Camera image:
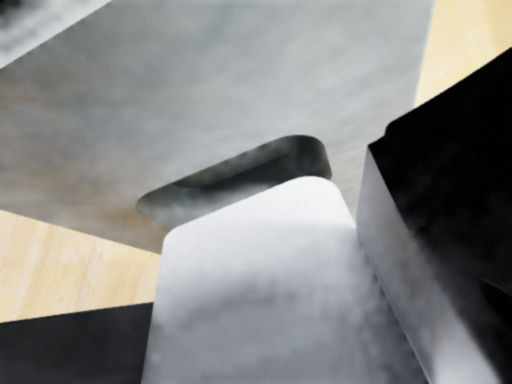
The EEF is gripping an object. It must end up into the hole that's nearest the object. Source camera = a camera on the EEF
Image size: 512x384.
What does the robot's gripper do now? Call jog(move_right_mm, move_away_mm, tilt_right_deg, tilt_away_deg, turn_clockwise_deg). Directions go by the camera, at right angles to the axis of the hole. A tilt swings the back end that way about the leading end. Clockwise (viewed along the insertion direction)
jog(-2.3, 0.0, 5, 20, 1)

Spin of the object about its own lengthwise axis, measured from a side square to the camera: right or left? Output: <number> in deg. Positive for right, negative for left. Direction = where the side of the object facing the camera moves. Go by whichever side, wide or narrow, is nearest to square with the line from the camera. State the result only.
-19.6

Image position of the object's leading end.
[258, 238]

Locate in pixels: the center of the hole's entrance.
[239, 195]

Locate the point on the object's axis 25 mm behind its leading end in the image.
[275, 354]

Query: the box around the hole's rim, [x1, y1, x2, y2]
[135, 134, 331, 233]

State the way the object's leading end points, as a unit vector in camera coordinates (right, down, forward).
[-0.10, -0.68, 0.73]

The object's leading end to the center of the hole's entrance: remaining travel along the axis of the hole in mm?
12 mm

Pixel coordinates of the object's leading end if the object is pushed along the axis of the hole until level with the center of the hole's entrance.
[247, 193]

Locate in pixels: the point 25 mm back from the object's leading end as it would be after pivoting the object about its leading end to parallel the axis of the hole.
[288, 358]

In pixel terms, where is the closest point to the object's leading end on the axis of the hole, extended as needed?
[249, 241]
